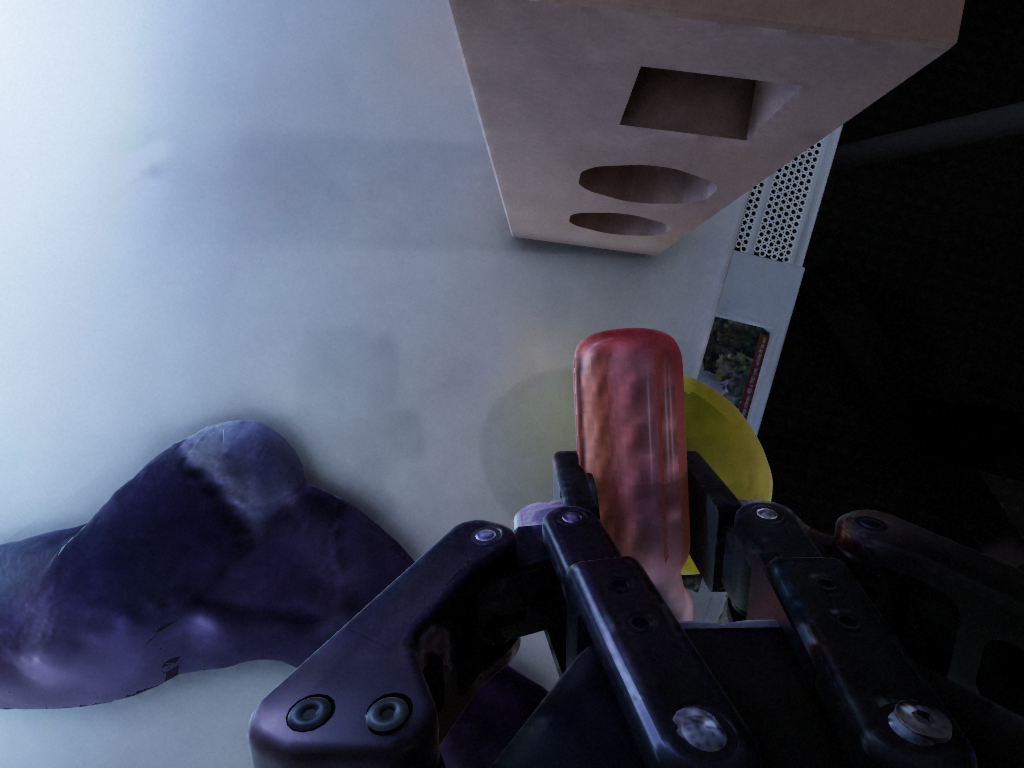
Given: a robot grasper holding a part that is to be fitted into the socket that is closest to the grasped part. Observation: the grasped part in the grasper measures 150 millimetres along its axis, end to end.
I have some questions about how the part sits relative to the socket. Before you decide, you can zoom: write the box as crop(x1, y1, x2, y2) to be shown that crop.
crop(440, 60, 960, 580)
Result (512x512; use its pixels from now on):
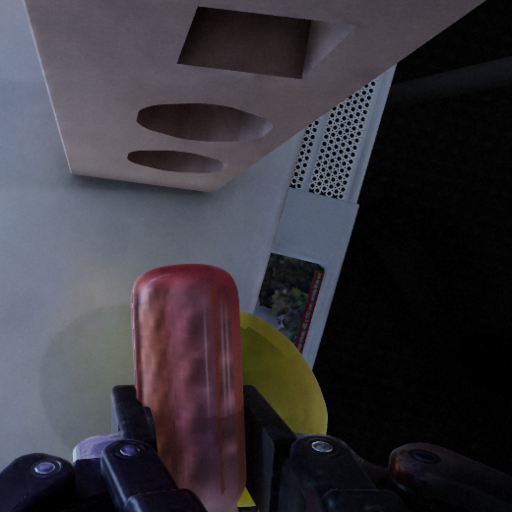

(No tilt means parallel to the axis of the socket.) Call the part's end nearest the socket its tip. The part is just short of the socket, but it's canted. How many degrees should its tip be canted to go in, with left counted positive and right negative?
-11°

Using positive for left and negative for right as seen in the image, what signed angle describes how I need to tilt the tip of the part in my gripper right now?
-11°

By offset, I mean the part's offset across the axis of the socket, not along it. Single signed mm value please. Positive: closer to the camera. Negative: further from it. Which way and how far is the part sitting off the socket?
-7.7

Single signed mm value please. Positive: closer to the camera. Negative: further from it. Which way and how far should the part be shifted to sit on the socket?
7.7

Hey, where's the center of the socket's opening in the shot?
x=202, y=124

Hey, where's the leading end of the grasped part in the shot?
x=181, y=264

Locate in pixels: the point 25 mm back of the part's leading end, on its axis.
x=186, y=356

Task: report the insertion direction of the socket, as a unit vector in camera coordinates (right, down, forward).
[0.14, -0.99, -0.09]

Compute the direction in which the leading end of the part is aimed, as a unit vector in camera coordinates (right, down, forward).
[-0.05, -1.00, -0.01]

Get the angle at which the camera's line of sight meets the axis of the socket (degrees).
75°

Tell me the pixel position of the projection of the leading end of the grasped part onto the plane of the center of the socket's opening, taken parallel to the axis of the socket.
x=202, y=132

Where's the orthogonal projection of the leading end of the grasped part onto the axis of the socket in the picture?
x=180, y=263

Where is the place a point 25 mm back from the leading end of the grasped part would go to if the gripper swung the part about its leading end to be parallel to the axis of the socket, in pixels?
x=167, y=355

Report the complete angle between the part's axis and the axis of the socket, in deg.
12°
